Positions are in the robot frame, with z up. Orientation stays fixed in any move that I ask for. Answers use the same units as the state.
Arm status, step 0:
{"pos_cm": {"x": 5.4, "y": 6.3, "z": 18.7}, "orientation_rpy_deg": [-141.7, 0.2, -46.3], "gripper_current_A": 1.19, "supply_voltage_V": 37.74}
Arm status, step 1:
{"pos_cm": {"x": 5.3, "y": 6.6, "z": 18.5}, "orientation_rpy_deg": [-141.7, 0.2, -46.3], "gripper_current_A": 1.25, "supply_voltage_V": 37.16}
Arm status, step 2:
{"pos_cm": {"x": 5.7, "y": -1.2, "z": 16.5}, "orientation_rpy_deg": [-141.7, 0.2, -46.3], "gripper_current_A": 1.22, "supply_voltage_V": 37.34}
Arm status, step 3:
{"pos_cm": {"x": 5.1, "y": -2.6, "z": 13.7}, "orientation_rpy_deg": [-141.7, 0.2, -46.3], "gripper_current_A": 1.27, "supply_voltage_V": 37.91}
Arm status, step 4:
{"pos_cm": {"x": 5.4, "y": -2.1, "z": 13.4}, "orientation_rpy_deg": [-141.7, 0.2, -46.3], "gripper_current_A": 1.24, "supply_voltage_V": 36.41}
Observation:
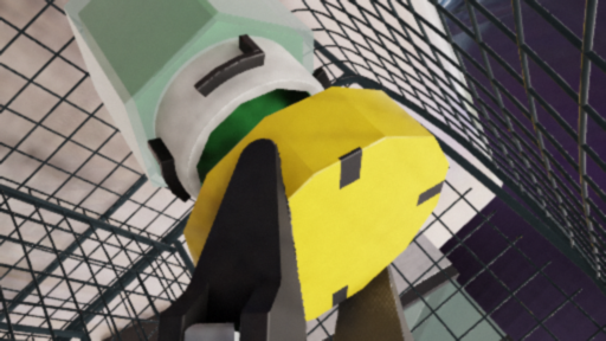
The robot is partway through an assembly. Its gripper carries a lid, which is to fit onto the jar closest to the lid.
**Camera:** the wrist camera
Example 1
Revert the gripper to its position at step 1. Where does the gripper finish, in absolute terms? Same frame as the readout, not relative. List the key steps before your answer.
Now at {"x": 5.4, "y": -2.1, "z": 13.4}
Move by {"x": -0.1, "y": 8.7, "z": 5.1}
x: 5.4 - 0.1 = 5.3
y: -2.1 + 8.7 = 6.6
z: 13.4 + 5.1 = 18.5
Final answer: {"x": 5.3, "y": 6.6, "z": 18.5}
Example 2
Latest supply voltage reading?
36.41 V
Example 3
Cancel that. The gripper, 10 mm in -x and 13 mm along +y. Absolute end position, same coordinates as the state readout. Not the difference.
{"x": 4.4, "y": -0.8, "z": 13.4}
